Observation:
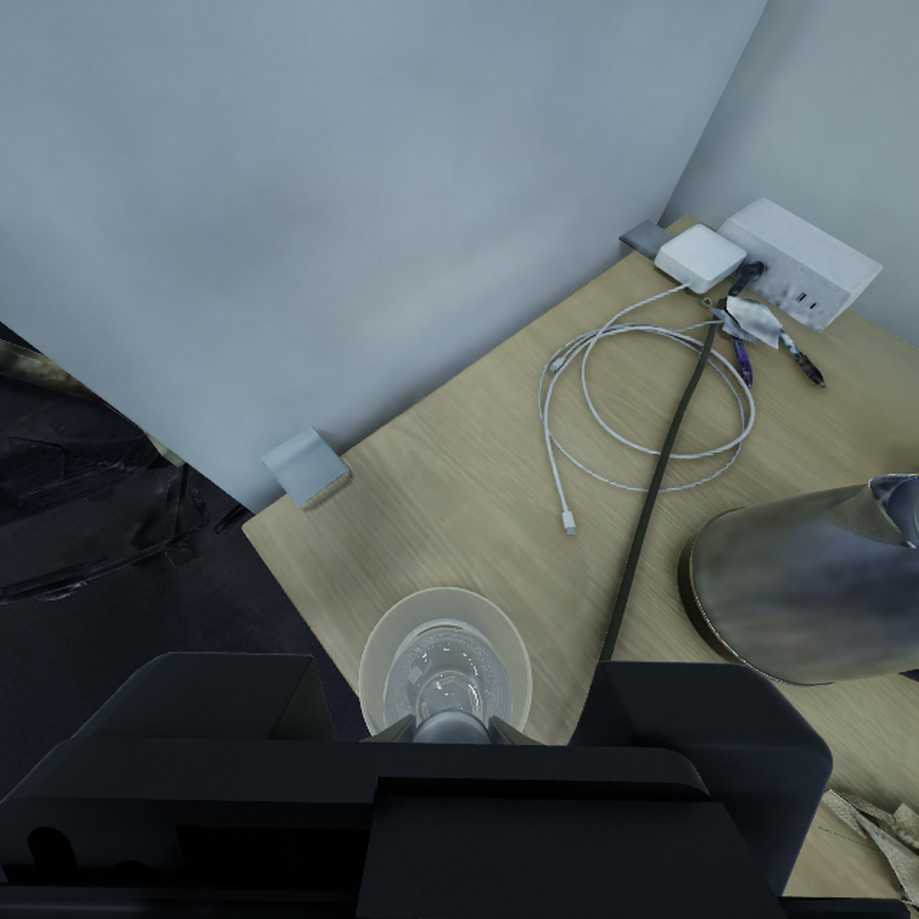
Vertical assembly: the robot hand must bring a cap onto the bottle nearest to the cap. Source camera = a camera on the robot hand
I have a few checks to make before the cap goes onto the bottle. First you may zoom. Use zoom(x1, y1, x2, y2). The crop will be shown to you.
zoom(340, 630, 560, 850)
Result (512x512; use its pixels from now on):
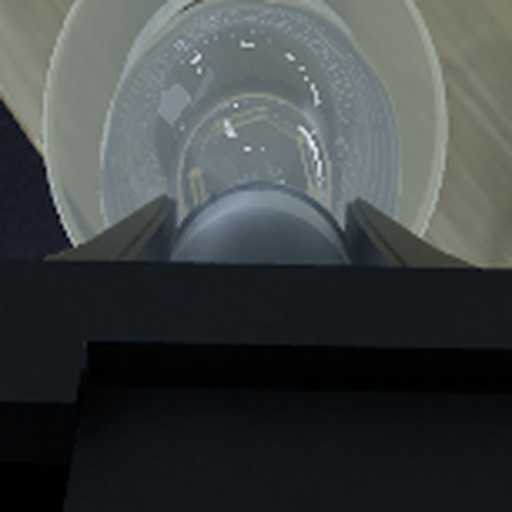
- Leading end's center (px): [259, 299]
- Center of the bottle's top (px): [255, 184]
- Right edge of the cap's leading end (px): [363, 299]
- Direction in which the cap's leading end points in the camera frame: [-0.01, 0.36, 0.93]
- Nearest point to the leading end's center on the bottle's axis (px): [258, 201]
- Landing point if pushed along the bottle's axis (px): [256, 270]
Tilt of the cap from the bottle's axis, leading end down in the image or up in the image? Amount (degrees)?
Hard to tell from this view: somewhere between 16° up and 21° down. I'd look again from closer, or from another side.
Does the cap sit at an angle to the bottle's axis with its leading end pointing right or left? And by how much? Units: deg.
Unclear from this view: somewhere between 13° left and 23° right. I'd look again from closer, or from another side.
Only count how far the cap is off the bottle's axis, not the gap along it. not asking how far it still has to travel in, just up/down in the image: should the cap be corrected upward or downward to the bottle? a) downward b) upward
b
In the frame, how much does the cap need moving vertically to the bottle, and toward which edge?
12 mm, toward the top edge
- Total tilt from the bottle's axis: 5°
